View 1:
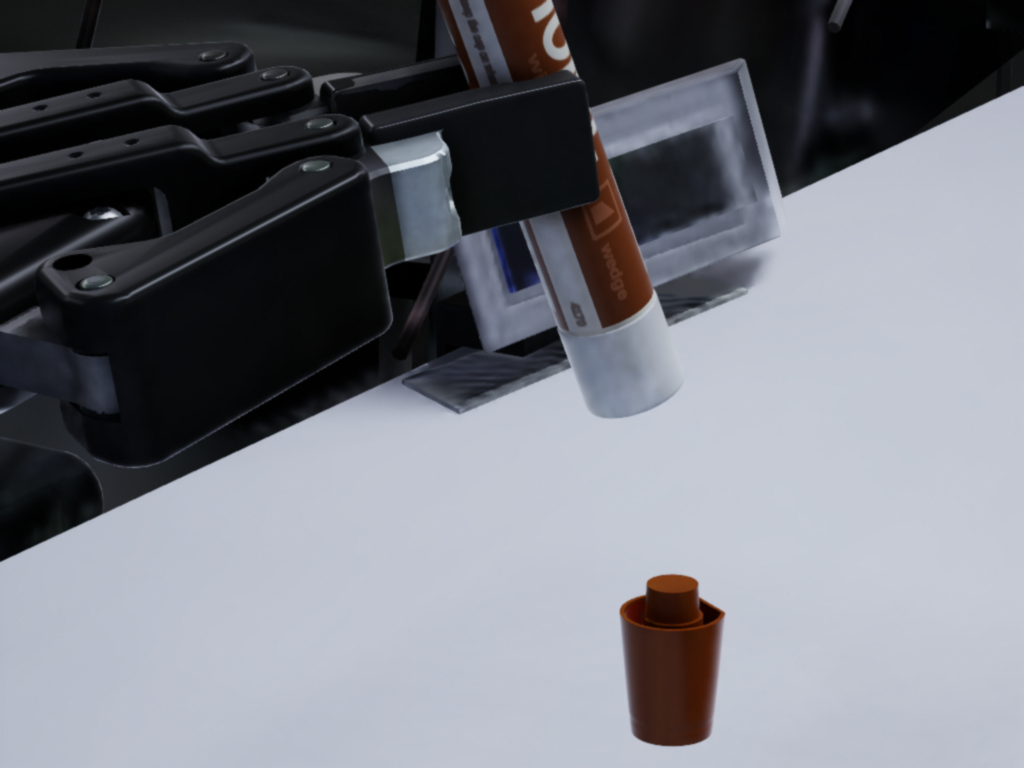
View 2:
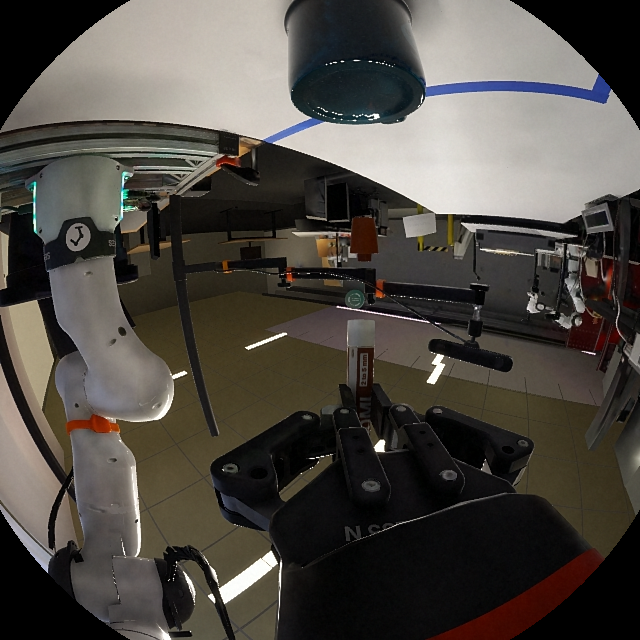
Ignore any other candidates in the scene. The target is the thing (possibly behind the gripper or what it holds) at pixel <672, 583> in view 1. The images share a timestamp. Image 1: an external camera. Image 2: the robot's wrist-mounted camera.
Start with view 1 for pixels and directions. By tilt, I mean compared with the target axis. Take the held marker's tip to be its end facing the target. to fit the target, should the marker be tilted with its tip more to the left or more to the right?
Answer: left
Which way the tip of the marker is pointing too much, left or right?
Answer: It points too much to the right.
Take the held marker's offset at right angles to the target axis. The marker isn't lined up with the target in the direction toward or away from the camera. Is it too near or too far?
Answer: Too near
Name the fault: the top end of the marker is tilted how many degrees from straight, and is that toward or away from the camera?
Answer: 11 degrees toward the camera
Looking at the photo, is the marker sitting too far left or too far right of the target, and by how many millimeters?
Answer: Too far left, 7 mm
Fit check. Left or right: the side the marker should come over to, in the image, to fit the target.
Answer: Right
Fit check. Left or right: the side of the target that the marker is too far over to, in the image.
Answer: Left
